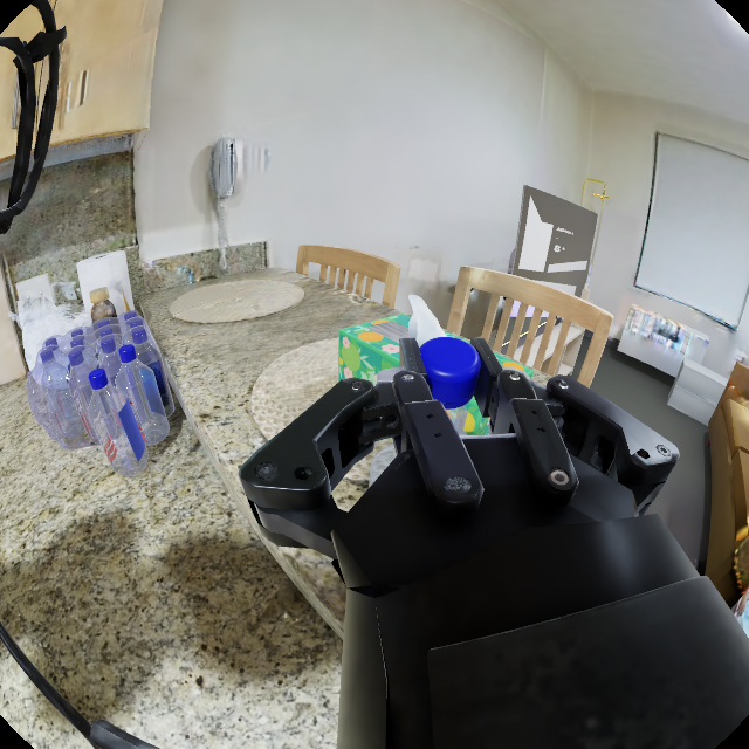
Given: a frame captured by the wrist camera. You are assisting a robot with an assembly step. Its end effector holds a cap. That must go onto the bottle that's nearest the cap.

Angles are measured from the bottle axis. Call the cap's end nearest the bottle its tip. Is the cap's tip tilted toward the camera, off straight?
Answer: No.

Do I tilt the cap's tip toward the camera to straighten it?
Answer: Yes.

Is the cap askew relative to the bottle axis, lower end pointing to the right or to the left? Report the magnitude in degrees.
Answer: 0°

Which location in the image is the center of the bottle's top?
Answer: (444, 407)

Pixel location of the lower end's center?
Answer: (444, 386)

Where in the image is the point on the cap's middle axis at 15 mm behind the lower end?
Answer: (448, 362)

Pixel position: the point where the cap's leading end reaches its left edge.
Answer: (414, 381)

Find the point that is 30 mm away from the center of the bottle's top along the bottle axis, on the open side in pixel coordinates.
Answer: (454, 352)

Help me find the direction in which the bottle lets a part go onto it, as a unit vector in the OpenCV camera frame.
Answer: [-0.05, 0.87, 0.49]

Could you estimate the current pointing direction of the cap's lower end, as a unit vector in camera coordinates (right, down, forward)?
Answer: [0.02, 0.72, 0.69]

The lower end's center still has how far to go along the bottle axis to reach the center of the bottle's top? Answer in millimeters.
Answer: 11.6 mm

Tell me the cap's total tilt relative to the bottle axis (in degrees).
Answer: 15
